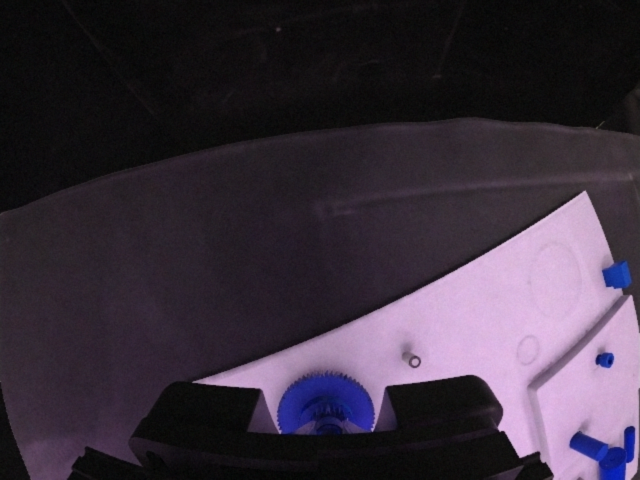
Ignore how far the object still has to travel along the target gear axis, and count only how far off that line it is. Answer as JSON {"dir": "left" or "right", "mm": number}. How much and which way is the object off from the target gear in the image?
{"dir": "right", "mm": 2}
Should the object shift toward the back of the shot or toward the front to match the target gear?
Toward the back
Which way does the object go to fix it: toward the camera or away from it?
Away from the camera, 4 mm.
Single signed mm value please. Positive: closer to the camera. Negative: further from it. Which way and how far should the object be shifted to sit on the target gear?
-4
